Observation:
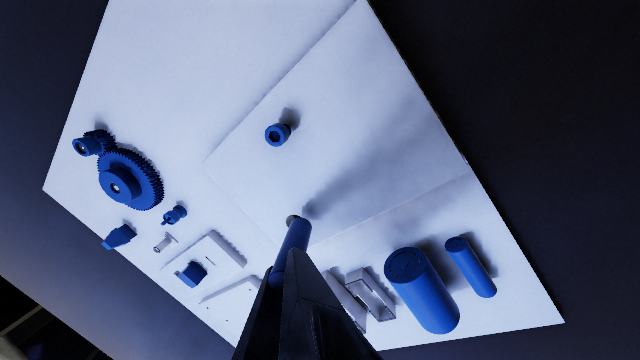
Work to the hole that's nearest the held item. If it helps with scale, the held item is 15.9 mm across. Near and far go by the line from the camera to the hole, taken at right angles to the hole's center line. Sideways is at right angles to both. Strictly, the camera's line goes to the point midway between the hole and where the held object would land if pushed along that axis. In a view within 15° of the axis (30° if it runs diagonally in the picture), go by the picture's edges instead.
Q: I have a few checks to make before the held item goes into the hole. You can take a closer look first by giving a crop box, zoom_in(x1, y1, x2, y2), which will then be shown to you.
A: zoom_in(210, 190, 340, 320)
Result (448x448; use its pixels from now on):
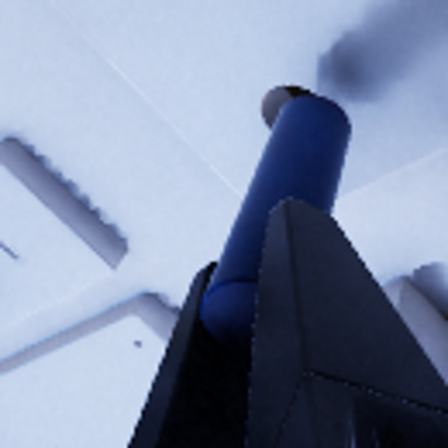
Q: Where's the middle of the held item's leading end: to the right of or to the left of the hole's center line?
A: Right
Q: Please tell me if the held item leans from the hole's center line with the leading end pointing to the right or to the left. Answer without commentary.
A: Left
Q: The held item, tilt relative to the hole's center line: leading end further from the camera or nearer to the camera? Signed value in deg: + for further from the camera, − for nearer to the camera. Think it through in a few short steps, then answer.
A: If it were straight, the held item would be seen about 43° from end-on
It's seen about 37° from end-on
Its tail end leans 43 - 37 = 6° nearer to the camera, so its leading end points further from the camera
Answer: 6
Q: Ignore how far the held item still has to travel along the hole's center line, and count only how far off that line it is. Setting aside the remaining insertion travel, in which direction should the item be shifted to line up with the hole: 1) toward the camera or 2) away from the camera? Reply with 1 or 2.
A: 2
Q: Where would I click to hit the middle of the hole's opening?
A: [295, 115]
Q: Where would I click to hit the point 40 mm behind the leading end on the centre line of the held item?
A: [267, 273]
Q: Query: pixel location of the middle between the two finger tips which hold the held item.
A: [265, 246]
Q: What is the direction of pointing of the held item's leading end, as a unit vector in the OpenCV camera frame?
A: [0.11, -0.39, 0.92]
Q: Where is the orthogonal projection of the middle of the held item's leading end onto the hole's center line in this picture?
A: [279, 146]
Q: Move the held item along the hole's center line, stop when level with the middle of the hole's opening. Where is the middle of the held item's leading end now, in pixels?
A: [329, 95]
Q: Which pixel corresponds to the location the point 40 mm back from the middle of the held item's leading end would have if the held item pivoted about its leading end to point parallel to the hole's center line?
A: [238, 282]
